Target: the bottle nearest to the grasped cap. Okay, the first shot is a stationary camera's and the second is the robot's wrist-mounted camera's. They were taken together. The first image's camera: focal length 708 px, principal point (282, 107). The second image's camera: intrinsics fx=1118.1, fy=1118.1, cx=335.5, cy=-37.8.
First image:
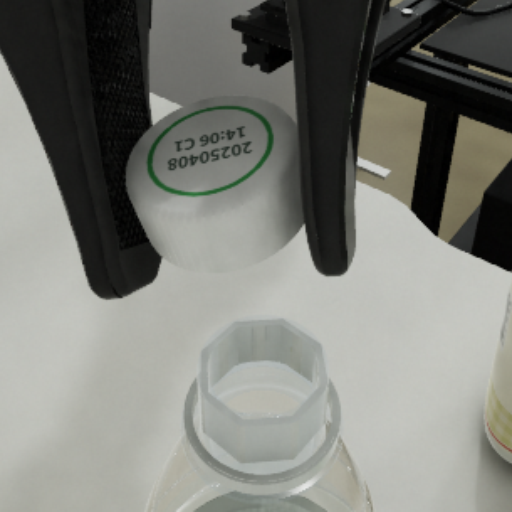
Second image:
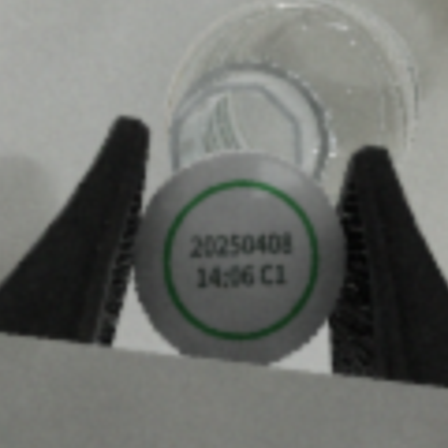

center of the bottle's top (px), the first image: (263, 365)
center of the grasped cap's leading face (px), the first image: (230, 204)
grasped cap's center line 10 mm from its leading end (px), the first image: (216, 165)
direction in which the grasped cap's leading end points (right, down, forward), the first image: [0.20, 0.76, 0.62]
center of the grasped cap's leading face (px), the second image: (236, 251)
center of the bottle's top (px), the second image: (235, 150)
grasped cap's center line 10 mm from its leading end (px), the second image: (240, 256)
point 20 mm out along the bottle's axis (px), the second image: (213, 164)
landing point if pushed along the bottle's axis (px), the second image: (266, 217)
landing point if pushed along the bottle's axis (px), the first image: (232, 317)
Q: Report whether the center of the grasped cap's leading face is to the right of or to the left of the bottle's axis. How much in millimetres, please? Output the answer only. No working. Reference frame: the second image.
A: right, 5.7 mm
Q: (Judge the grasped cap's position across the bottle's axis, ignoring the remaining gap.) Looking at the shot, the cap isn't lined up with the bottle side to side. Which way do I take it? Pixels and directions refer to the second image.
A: Left
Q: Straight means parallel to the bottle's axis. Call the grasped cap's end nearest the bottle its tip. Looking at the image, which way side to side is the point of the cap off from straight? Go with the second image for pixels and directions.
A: Left
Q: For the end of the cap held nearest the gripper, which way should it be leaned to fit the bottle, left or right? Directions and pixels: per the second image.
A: left
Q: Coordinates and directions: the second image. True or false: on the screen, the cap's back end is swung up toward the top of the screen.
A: True
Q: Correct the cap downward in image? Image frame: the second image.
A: No
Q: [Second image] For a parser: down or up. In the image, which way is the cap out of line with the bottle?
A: down
